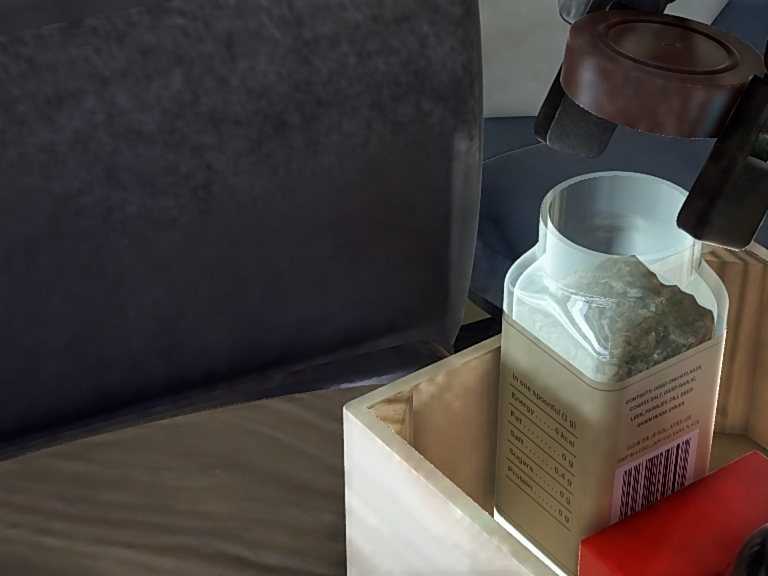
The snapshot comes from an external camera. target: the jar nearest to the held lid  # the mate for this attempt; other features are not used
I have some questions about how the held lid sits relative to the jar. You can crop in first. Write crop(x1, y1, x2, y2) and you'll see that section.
crop(388, 0, 768, 380)
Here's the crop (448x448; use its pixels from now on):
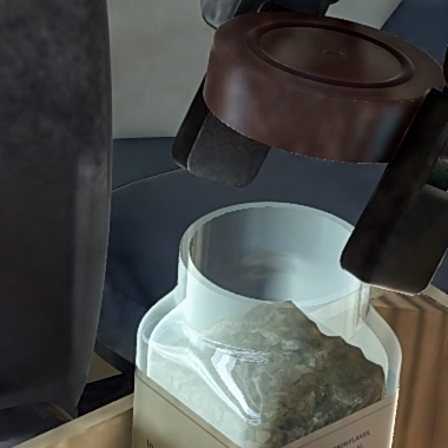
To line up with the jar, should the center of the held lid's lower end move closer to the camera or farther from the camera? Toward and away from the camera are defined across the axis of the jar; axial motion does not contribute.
Closer
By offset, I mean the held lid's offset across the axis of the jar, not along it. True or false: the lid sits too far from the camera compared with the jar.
True
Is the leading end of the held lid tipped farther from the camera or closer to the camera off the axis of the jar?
Closer
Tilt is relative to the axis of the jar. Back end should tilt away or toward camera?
toward
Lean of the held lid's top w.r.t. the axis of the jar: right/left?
Right
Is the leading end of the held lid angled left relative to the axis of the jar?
Yes
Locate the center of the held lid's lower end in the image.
(316, 114)
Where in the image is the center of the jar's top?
(276, 252)
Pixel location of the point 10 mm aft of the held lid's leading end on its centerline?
(328, 65)
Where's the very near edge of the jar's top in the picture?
(271, 307)
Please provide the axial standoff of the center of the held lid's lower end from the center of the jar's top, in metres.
0.0308
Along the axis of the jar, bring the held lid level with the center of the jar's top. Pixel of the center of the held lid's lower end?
(304, 250)
